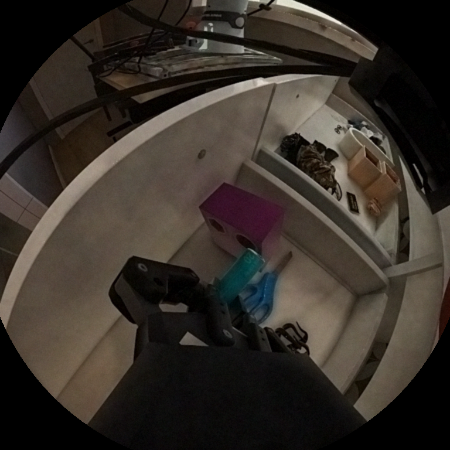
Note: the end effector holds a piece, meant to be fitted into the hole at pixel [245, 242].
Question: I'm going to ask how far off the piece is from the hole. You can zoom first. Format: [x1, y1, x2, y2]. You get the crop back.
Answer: [190, 200, 290, 300]
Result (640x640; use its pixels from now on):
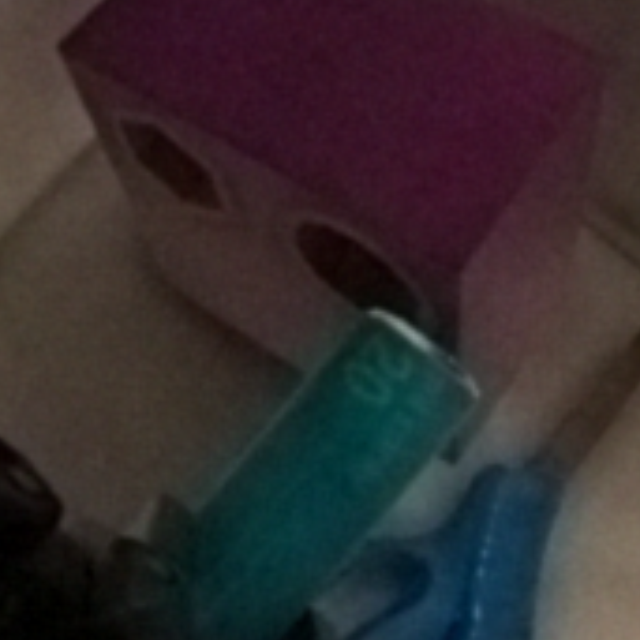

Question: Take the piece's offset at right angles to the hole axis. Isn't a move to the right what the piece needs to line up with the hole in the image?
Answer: No

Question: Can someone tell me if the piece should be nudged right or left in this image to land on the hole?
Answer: It should be nudged left.

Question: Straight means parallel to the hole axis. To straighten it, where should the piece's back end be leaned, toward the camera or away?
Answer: It should be leaned toward the camera.

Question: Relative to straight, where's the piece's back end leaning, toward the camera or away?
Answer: It's leaning away from the camera.
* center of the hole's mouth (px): (355, 275)
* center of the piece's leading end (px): (428, 347)
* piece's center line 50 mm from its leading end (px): (223, 591)
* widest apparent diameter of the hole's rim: 155 px
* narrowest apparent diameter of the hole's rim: 54 px
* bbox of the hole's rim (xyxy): [293, 221, 420, 325]
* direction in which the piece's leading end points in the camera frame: [0.64, -0.76, 0.12]
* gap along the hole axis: 3 mm
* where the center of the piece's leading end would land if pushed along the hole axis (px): (439, 331)
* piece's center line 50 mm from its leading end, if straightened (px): (231, 604)
